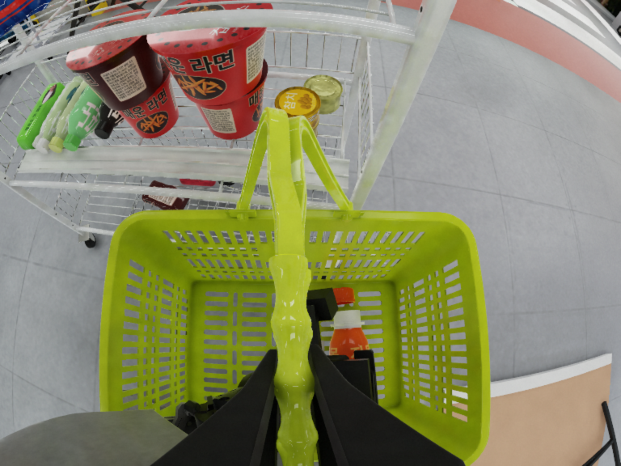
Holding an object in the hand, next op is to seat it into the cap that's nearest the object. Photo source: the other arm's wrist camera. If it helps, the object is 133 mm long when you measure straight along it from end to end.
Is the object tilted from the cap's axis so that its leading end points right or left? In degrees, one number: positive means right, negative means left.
1
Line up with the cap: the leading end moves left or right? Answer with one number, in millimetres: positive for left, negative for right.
7.1
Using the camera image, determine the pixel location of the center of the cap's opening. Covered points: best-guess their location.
[340, 303]
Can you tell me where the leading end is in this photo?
[346, 311]
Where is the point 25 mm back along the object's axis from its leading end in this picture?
[347, 330]
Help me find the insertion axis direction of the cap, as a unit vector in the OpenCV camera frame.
[-0.07, -0.94, 0.34]
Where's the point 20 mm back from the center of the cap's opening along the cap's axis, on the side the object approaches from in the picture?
[341, 318]
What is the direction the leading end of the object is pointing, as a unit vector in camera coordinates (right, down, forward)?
[-0.05, -0.94, 0.33]
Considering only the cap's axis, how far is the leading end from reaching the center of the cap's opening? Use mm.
11.7 mm
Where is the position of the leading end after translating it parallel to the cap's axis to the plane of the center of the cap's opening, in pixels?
[345, 302]
